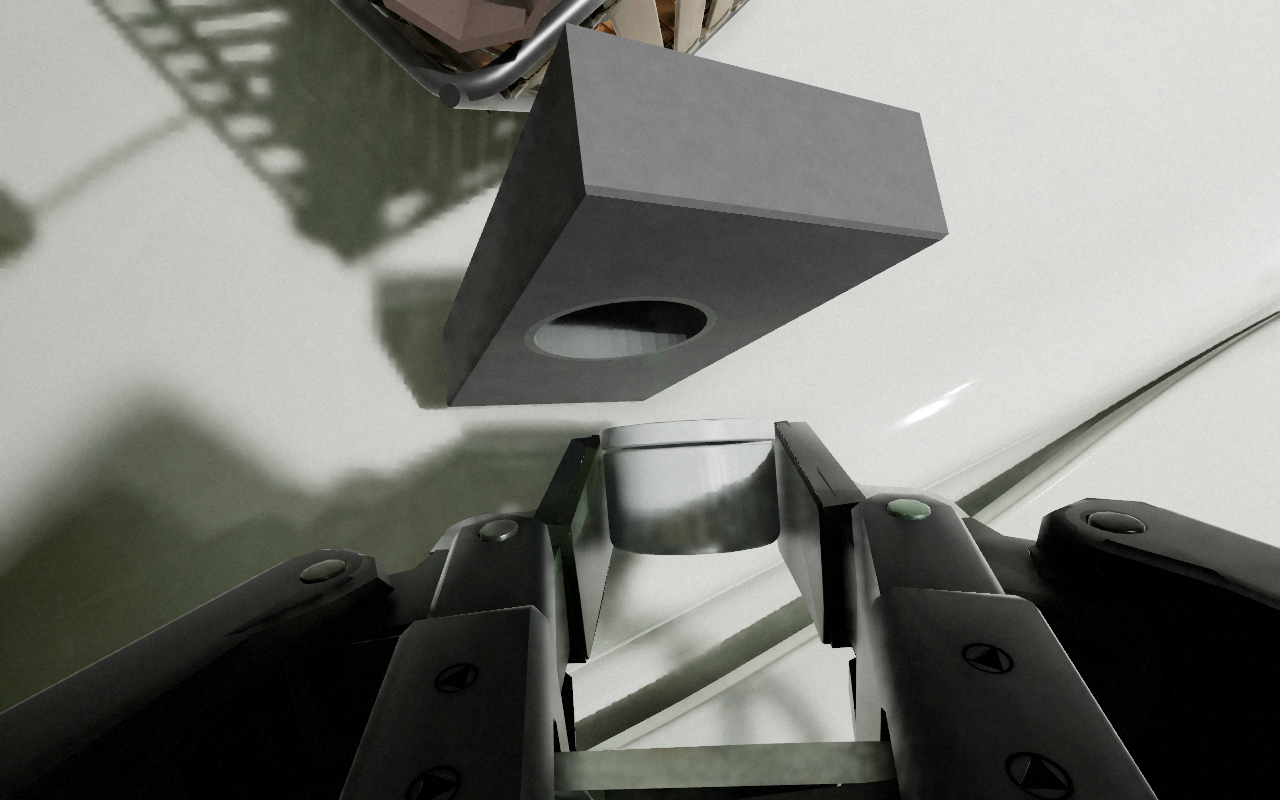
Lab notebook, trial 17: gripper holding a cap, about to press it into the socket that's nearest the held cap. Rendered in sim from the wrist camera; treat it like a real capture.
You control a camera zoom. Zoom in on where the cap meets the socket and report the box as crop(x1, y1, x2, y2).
crop(450, 180, 960, 690)
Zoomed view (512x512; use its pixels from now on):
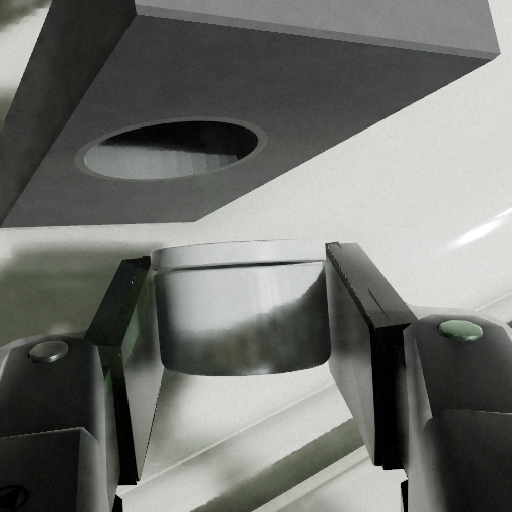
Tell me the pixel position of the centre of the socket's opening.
x=171, y=153
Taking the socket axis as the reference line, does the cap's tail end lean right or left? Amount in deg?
left, 4 degrees
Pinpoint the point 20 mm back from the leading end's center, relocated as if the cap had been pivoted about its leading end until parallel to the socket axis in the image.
x=252, y=361
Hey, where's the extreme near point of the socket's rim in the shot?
x=163, y=123
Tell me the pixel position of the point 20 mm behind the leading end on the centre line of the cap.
x=243, y=361
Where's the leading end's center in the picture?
x=236, y=246
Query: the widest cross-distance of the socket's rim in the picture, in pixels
174 px
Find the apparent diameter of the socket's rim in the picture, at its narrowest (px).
54 px
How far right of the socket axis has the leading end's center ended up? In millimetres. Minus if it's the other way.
9
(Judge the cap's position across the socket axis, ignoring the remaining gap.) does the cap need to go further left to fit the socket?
yes
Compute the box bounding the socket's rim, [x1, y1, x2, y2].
[84, 121, 257, 179]
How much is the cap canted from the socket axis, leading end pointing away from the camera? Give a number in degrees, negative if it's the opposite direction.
-5
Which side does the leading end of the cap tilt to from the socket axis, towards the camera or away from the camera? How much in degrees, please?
towards, 5 degrees
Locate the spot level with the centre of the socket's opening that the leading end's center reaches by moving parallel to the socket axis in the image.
x=222, y=146
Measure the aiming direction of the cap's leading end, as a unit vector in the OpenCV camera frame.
[-0.06, -0.99, 0.11]
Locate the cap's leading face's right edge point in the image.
x=324, y=241
